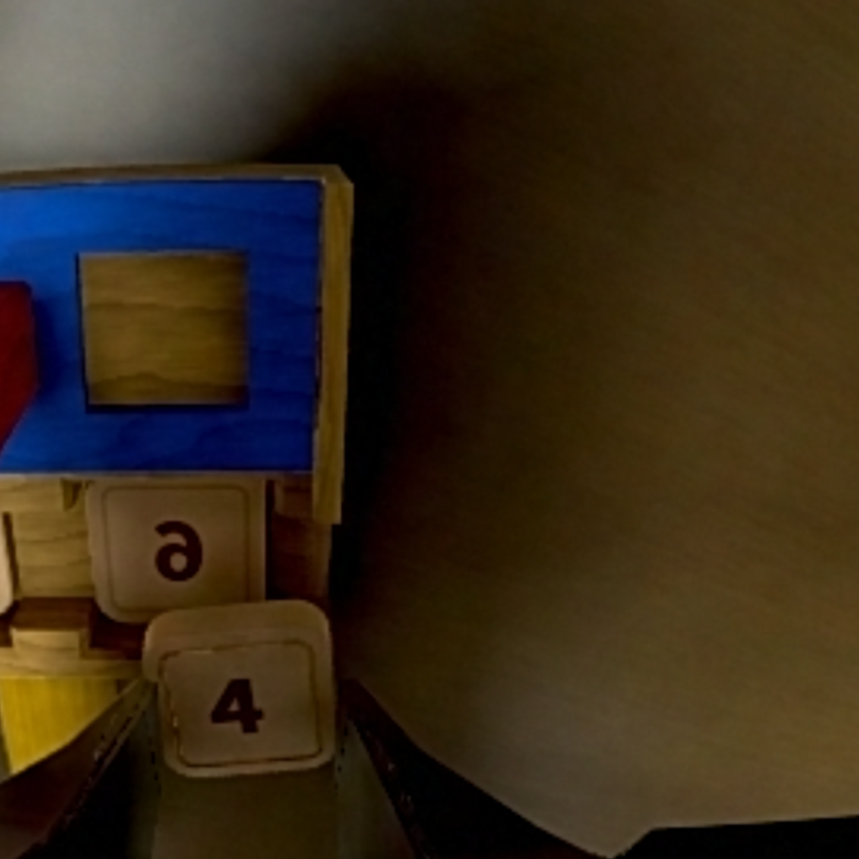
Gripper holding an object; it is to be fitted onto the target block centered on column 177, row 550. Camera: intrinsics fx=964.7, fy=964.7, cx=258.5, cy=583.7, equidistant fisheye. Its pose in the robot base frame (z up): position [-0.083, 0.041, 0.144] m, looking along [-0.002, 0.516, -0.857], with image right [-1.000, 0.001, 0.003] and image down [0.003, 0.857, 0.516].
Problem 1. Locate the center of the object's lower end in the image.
(243, 677)
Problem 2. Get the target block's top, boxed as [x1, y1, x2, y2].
[80, 468, 267, 625]
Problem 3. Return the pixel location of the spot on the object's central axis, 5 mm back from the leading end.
(243, 697)
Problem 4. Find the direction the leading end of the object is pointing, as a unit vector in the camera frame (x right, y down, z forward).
[0.01, -0.52, 0.86]
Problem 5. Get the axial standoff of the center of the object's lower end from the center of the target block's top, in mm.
10.1
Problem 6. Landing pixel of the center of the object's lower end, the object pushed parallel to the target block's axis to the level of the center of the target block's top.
(244, 641)
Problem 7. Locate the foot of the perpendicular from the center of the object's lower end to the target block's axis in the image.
(172, 584)
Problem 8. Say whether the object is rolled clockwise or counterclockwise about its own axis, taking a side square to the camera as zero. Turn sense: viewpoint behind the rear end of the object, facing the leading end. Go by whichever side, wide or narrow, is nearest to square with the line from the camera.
counterclockwise
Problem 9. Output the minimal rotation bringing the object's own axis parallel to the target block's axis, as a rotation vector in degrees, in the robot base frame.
[0, -1, 0]
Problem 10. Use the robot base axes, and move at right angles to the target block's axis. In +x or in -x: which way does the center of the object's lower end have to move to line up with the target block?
+x
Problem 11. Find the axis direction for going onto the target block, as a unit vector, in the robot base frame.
[0.00, 0.00, -1.00]
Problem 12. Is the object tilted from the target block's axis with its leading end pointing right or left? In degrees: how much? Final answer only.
1 degree right
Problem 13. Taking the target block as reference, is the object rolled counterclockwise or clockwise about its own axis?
counterclockwise
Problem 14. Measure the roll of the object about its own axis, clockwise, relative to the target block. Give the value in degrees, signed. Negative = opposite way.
-7
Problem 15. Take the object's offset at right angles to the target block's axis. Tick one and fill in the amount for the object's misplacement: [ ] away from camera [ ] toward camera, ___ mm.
Away from camera, 16.3 mm
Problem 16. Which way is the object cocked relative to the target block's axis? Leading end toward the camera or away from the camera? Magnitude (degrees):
0 degrees
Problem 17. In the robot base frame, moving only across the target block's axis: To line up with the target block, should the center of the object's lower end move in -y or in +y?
-y
